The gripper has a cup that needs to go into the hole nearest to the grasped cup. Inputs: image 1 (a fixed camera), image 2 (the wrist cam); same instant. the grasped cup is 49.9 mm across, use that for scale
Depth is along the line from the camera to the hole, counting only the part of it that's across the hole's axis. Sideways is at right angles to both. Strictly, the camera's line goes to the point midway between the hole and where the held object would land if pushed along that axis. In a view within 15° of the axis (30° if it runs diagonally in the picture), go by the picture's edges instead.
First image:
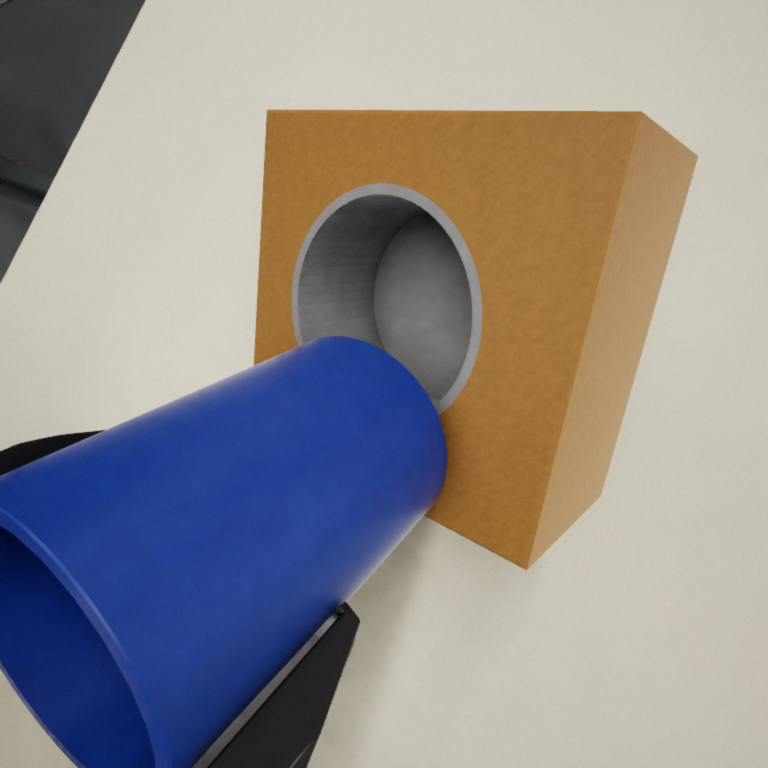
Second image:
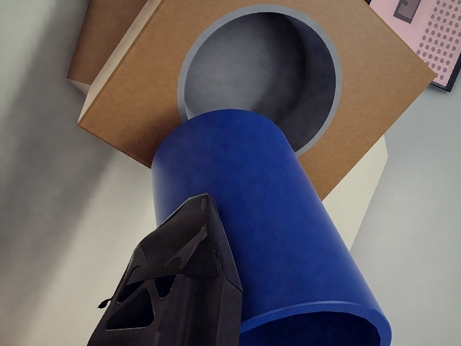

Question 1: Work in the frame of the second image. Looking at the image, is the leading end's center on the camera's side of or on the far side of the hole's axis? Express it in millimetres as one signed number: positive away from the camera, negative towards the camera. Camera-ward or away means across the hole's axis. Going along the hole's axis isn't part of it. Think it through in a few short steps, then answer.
The second image: leading end at [222, 170], hole at [261, 94]
The first image: leading end at [354, 435], hole at [373, 312]
Let g be the gap along the axis, d the offset away from the second image's camera, and s the offset to the right in the second image
s ≈ -25.0 mm
In the second image it looks 11.2 mm out along the axis: 0.38 g + 0.9 d + 0.2 s = 11.2
In the first image it looks 8.0 mm out along the axis: 0.65 g - 0.58 d - 0.5 s = 8.0
Solving: g = 6.6 mm, d = 15.2 mm
Answer: 15.2

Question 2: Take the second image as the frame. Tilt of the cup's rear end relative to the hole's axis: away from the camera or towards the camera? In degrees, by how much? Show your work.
If it were straight, the cup would be seen about 28° from end-on
It's seen about 40° from end-on
Its rear end leans 40 - 28 = 12° away from the camera, so its leading end points towards the camera
Answer: 12 degrees away

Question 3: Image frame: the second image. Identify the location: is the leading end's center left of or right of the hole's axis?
Left
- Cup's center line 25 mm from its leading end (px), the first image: [285, 484]
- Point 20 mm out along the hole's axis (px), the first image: [312, 319]
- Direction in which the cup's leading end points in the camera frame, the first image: [0.52, -0.33, 0.79]
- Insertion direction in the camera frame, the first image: [0.63, -0.17, 0.76]
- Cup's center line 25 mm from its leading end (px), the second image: [238, 219]
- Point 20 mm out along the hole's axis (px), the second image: [277, 113]
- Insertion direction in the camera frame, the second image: [-0.18, -0.45, 0.88]
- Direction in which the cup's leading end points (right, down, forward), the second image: [-0.21, -0.61, 0.76]
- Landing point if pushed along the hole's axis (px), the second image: [219, 162]
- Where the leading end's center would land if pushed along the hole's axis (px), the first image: [371, 429]
